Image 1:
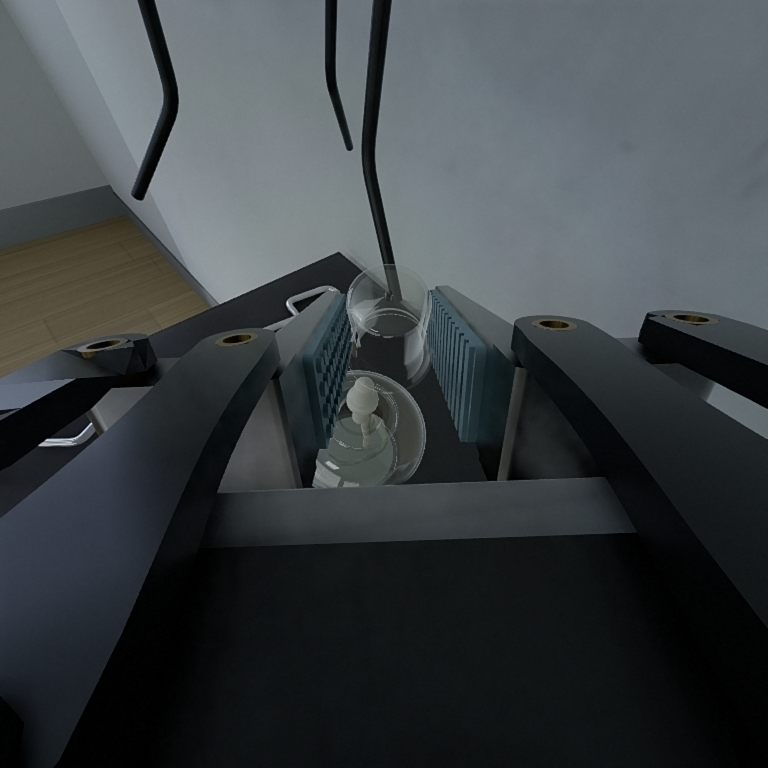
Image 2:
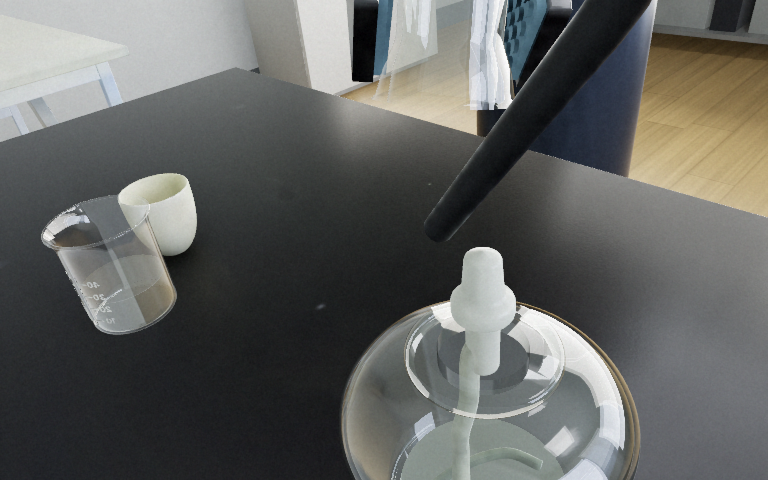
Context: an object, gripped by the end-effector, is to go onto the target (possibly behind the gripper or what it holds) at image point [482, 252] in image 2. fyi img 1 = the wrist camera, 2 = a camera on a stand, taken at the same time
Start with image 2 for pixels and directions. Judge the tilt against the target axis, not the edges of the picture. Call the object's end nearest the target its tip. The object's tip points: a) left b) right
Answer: a

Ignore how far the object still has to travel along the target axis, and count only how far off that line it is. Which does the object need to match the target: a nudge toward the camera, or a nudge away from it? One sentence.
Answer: It needs a nudge toward the camera.

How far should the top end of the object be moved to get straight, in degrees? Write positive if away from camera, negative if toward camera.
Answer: -16°

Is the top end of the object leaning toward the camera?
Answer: No

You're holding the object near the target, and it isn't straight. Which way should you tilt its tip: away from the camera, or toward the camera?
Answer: away

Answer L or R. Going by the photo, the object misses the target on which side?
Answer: L

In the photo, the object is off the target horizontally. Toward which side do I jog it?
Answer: The right side

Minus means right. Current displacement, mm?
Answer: 9 mm
